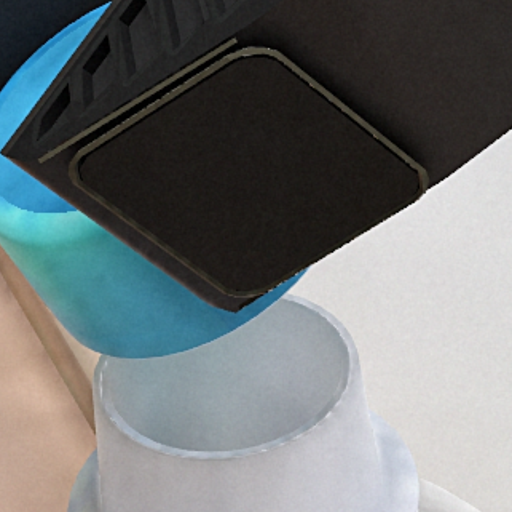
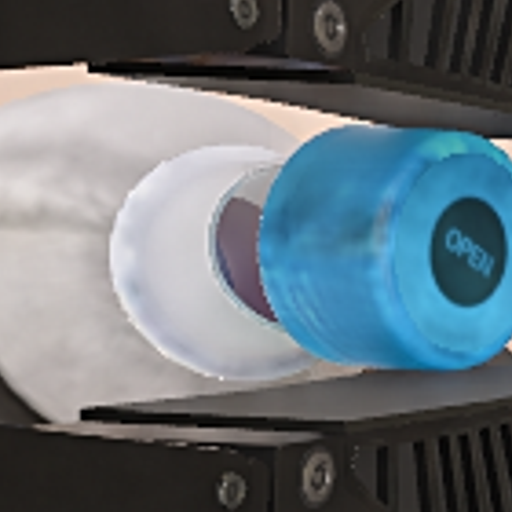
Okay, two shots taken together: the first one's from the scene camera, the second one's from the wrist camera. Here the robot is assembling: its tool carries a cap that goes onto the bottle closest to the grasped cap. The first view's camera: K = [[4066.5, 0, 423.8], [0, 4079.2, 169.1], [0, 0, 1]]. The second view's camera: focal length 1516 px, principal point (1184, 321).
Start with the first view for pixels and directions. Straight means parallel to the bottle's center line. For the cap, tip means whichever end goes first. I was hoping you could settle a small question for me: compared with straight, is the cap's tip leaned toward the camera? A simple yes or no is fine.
No
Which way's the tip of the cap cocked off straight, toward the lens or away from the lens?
Away
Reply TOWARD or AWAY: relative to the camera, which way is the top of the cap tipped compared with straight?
TOWARD
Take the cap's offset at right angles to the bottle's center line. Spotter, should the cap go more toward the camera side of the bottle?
Yes
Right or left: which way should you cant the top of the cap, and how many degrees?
Right, 23 degrees
